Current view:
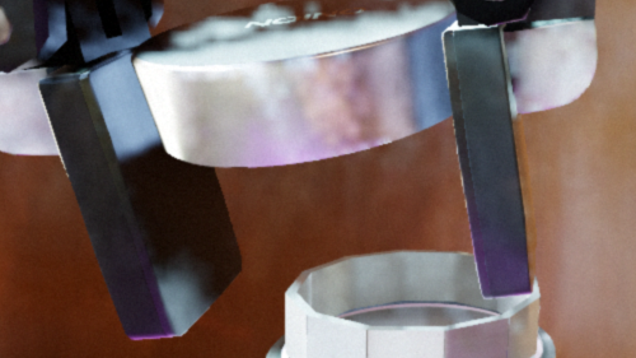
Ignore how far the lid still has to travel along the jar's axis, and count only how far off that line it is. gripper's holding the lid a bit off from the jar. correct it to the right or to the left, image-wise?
to the right

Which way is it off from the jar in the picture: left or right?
Left

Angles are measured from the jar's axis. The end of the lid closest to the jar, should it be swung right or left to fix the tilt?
It should be swung left.

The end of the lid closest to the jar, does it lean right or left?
It leans right.

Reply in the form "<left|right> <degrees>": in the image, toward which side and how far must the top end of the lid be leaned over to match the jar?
right 13

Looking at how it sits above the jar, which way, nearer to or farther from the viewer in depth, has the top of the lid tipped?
Toward the viewer

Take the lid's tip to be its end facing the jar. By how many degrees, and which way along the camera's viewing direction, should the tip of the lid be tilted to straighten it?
12° toward the camera
